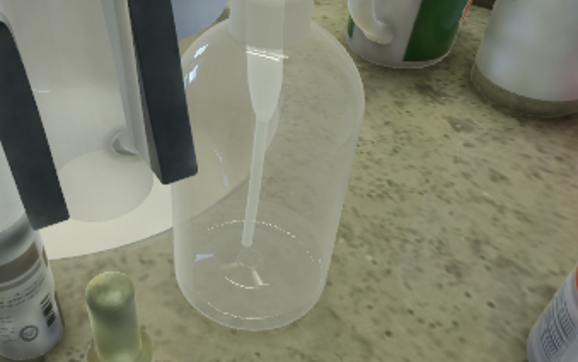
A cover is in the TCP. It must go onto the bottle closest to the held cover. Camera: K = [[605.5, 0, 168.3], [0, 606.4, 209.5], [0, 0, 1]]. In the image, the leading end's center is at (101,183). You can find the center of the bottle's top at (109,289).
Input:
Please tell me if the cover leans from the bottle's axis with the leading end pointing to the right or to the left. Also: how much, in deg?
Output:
Right, 2.3°
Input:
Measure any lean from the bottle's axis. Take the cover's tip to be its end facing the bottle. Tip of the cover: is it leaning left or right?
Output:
Right.
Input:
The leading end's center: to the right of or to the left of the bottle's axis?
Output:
Right
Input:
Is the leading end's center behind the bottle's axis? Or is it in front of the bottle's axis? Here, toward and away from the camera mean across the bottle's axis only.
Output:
Behind
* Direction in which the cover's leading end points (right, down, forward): [0.08, 0.69, 0.72]
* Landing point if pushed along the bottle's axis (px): (117,279)
